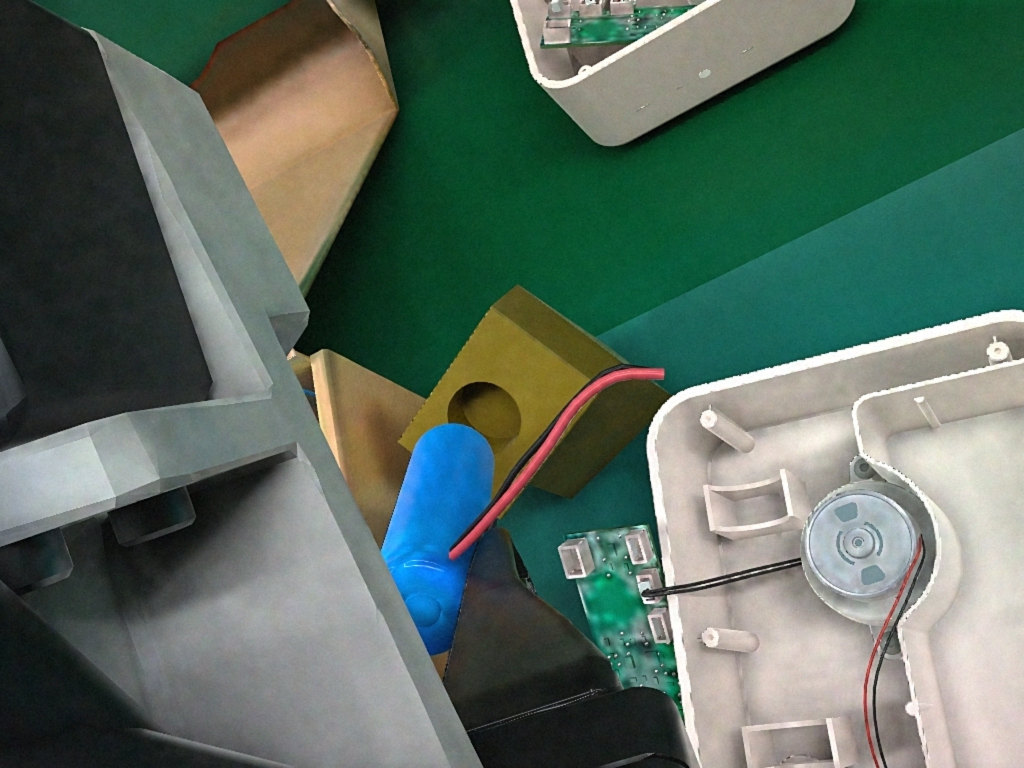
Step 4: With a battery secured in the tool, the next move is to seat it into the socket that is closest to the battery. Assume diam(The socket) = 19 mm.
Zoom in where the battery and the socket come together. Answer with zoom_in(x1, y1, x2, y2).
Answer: zoom_in(230, 330, 620, 720)
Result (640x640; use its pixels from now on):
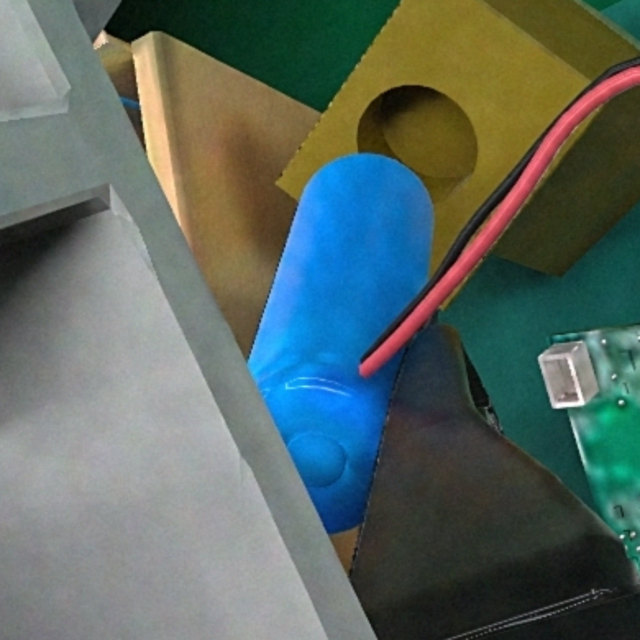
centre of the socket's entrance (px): (416, 145)
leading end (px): (366, 214)
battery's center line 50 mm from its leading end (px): (330, 387)
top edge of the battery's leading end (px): (365, 150)
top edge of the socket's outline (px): (416, 84)
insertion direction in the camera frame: [0.26, -0.30, 0.92]
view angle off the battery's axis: 22°
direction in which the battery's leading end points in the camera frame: [0.02, -0.30, 0.95]
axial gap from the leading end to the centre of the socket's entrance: 28.8 mm
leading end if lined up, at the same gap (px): (355, 215)
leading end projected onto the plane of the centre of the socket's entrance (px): (426, 143)

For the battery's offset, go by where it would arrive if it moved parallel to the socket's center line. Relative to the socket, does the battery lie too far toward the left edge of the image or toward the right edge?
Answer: It lies too far toward the right edge.

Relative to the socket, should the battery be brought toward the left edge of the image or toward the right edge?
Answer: It should be brought toward the left edge.

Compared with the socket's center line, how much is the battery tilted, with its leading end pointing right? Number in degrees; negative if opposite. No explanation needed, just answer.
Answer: -14

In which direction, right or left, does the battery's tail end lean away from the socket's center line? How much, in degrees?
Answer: right, 14°
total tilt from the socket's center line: 14°
